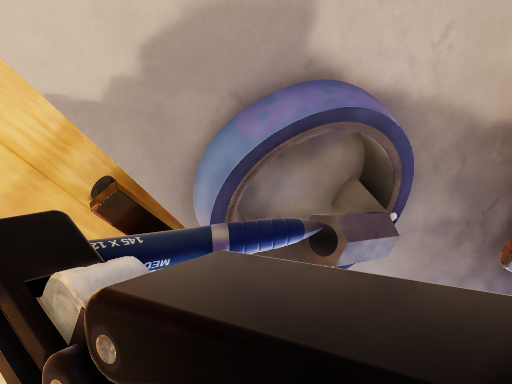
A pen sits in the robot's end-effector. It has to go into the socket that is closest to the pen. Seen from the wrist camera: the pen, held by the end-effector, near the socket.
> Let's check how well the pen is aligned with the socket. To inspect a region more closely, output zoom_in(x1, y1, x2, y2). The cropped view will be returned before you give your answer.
zoom_in(250, 170, 380, 300)
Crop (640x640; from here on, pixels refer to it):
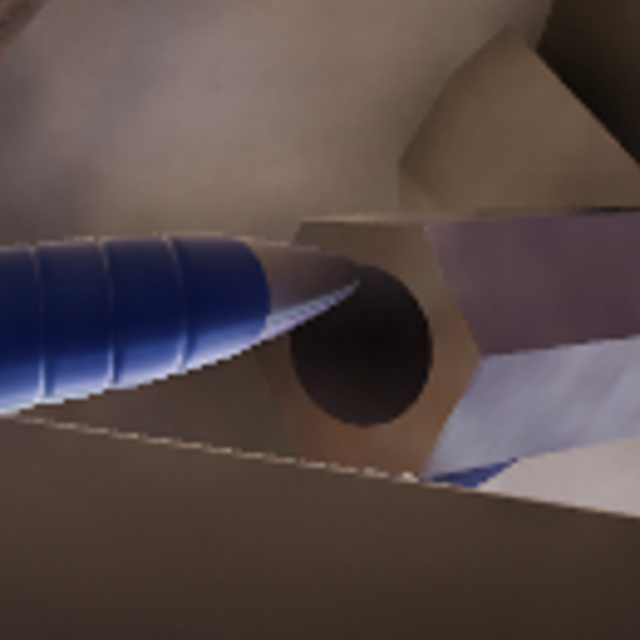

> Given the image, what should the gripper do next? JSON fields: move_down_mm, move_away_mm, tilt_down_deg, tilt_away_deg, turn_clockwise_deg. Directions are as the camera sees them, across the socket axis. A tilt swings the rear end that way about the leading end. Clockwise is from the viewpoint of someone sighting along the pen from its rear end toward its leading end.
{"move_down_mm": 5.5, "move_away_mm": 1.4, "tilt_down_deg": -3, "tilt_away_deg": -4, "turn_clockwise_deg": 0}
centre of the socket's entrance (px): [359, 345]
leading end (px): [345, 274]
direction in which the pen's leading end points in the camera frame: [0.72, -0.05, 0.69]
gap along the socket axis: 2.7 mm
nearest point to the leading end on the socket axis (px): [339, 347]
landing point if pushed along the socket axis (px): [366, 273]
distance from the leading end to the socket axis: 5.7 mm
